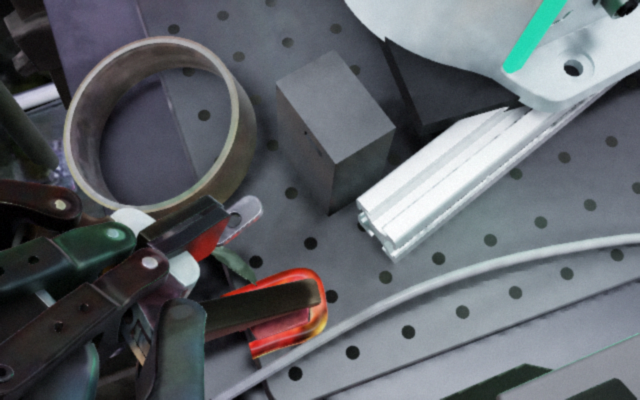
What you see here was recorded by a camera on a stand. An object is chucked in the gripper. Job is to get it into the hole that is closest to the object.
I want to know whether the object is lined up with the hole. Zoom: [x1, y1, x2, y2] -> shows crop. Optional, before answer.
[200, 70, 420, 290]
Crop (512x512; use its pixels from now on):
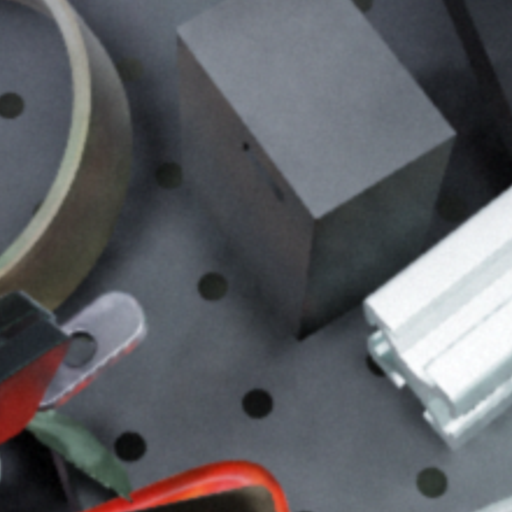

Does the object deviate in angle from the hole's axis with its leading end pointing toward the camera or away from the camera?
Toward

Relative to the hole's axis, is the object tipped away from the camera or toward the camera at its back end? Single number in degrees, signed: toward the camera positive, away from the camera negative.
-6

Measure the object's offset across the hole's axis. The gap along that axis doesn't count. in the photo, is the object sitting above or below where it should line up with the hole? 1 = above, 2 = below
2

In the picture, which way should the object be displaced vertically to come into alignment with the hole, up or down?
Up

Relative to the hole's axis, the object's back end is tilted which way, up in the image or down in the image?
Down

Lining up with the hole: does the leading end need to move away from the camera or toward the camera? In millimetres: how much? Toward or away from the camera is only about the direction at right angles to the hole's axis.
Away, 6 mm

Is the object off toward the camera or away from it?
toward
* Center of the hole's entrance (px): (262, 172)
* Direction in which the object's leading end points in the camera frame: [0.78, -0.61, 0.11]

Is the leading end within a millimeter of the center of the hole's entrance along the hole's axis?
No
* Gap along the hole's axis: 30 mm
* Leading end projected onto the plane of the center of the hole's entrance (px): (295, 209)
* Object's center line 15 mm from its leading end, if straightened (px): (57, 353)
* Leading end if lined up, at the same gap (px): (108, 264)
